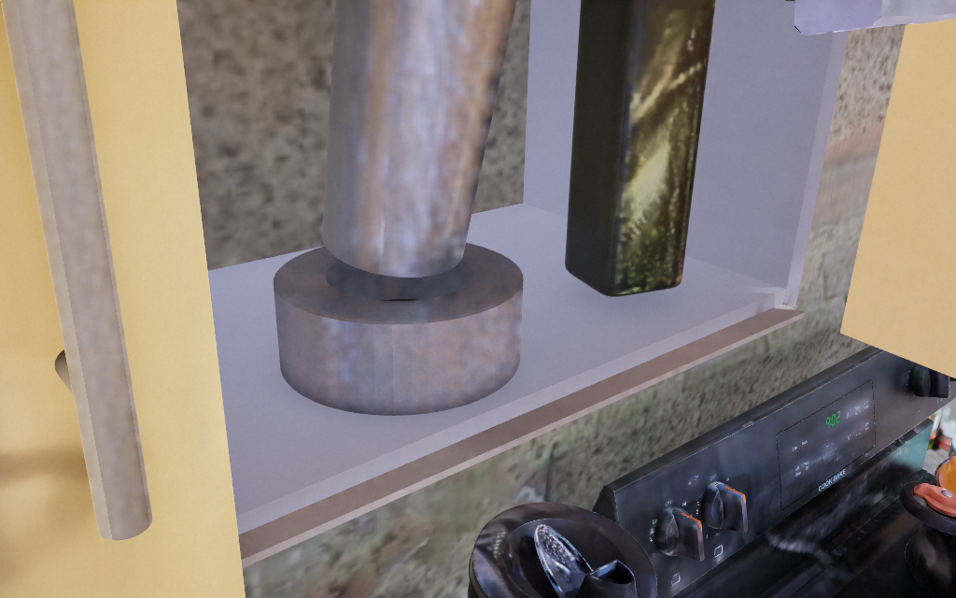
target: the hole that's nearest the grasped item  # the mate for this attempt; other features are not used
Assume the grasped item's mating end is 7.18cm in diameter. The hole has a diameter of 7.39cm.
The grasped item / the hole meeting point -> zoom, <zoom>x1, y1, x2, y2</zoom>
<zoom>120, 0, 550, 430</zoom>
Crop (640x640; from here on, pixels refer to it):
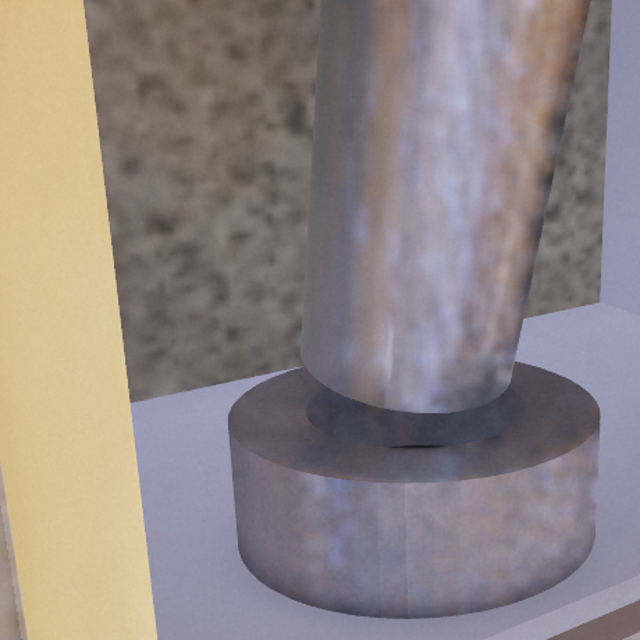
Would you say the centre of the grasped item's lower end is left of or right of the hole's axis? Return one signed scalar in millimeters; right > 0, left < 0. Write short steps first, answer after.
Bottom at (407, 363), hole at (416, 406)
Gap along the axis ≈ 14.8 mm
Pushed straight in, it lands at (407, 404)
Its miss has a component of 8.8 px left
Scale that way ≈ 2.96 px/mm
Offset = 8.8 / 2.96 = 3.0 mm
Answer: -3.0
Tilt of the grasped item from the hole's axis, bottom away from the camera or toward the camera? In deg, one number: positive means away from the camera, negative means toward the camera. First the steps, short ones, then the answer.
If it were straight, the grasped item would be seen about 72° from end-on
It's seen about 64° from end-on
Its back end leans 72 - 64 = 8° toward the camera, so its bottom points away from the camera
Answer: +8
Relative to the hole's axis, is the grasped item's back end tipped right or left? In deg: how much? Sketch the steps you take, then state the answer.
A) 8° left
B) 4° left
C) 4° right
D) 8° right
Bottom at (407, 363)
50 mm back along its center line: (425, 221)
If it were straight, that would be at (403, 214)
The difference has a component of 22.0 px right
At about 3.17 px/mm, that's 22.0 / 3.17 = 6.9 mm
Its back end leans asin(6.9 / 50) = 8° that way, so its bottom points left
Answer: D
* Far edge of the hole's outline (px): (415, 371)
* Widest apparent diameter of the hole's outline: 219 px
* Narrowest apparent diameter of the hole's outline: 76 px
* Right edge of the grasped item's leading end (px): (510, 374)
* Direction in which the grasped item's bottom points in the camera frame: [-0.17, 0.86, 0.48]
